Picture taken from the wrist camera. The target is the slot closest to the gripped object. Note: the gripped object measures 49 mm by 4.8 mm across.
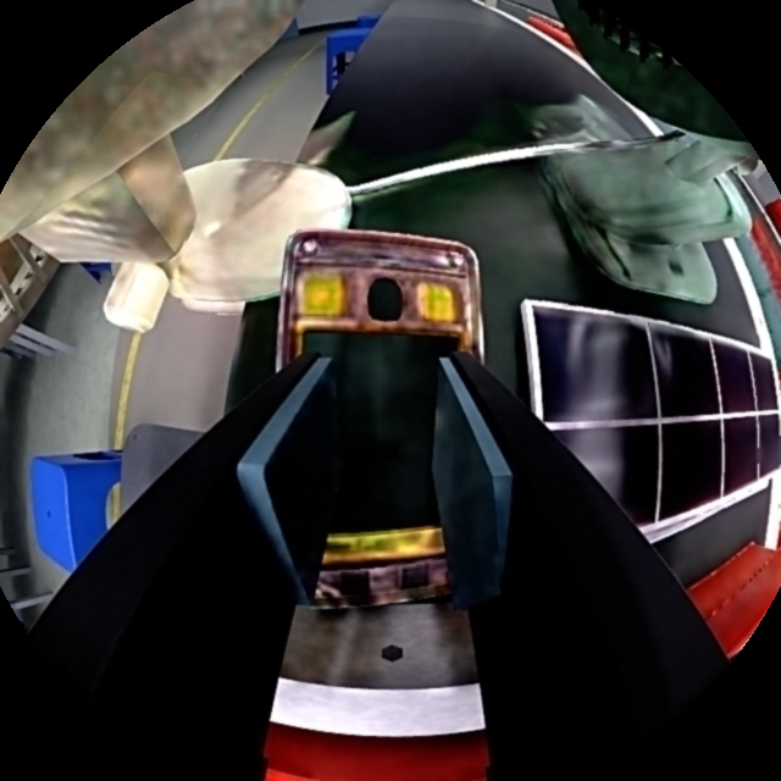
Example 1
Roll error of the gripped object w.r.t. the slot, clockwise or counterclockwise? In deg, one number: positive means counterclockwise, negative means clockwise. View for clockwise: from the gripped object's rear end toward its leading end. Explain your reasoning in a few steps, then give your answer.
Across its leading end, its midline runs from (302, 604) to (463, 586)
Matched to the slot, that would run from (304, 593) to (468, 596)
So it's rolled about 13° counterclockwise
=> 13

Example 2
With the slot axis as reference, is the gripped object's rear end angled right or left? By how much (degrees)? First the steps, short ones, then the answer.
Leading end at (386, 599)
50 mm back along its center line: (385, 419)
If it were straight, that would be at (382, 423)
The difference has a component of 3.2 px right
At about 4.57 px/mm, that's 3.2 / 4.57 = 0.7 mm
Its rear end leans asin(0.7 / 50) = 1° that way, so its leading end points left
=> 1° right

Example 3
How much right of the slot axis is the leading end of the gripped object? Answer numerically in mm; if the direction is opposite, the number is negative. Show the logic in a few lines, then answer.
Leading end at (386, 599), slot at (393, 598)
Gap along the axis ≈ 2.6 mm
Pushed straight in, it lands at (386, 605)
Its miss has a component of 6.9 px left
Scale that way ≈ 3.59 px/mm
Offset = 6.9 / 3.59 = 1.9 mm
=> -1.9

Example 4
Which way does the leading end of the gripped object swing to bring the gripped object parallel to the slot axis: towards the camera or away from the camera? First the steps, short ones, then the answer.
If it were straight, the gripped object would be seen about 44° from end-on
It's seen about 51° from end-on
Its rear end leans 51 - 44 = 7° away from the camera, so its leading end points towards the camera
=> Away

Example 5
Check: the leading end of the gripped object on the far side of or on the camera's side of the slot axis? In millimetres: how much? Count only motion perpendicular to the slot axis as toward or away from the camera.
3.0 mm to the camera's side

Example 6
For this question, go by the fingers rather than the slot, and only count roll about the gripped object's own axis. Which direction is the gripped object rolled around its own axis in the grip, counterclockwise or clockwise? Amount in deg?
13° counterclockwise
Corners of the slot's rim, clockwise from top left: (309, 587), (477, 586), (481, 599), (305, 599)
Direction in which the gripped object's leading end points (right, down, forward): [0.00, 1.00, -0.01]
